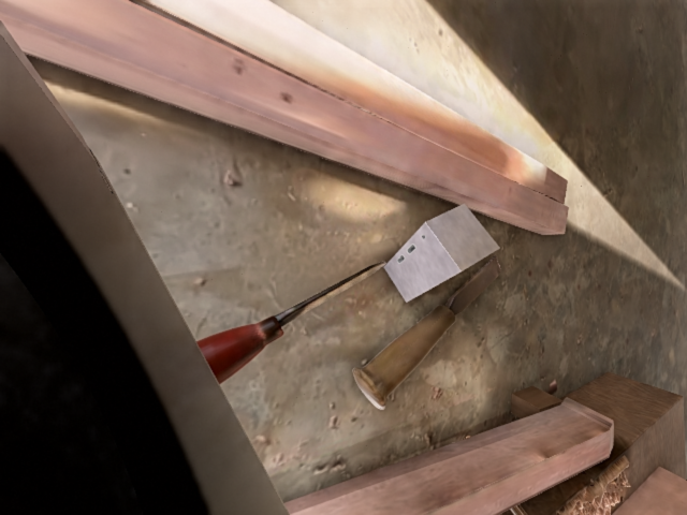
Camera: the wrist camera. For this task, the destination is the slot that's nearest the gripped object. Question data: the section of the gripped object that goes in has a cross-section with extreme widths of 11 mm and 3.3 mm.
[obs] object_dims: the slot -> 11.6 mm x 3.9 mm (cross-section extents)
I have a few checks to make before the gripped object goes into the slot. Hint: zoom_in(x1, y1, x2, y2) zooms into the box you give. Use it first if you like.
zoom_in(310, 220, 420, 330)
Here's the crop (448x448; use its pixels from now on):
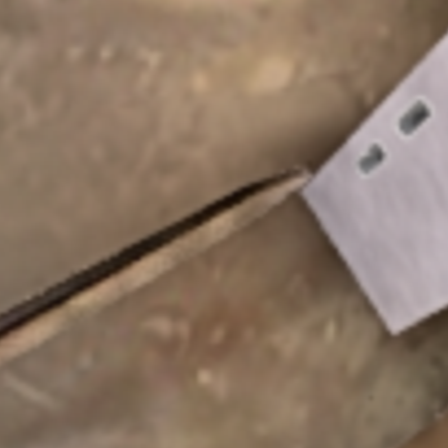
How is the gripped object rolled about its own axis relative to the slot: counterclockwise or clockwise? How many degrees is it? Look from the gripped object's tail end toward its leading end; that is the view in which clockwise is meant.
Hard to tell from this view: somewhere between 10° clockwise and 22° counterclockwise. A closer look or another angle would help.
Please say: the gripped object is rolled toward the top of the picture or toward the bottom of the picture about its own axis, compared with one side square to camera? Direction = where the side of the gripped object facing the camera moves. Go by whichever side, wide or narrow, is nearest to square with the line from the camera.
up
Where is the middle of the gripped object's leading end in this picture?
[308, 171]
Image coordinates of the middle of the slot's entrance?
[412, 118]
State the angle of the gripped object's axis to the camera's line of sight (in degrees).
62°
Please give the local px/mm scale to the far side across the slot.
3.0
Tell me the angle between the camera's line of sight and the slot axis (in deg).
55°
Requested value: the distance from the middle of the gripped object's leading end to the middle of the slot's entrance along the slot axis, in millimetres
25.8 mm
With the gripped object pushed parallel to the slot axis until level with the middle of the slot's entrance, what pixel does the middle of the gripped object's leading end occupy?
[413, 118]
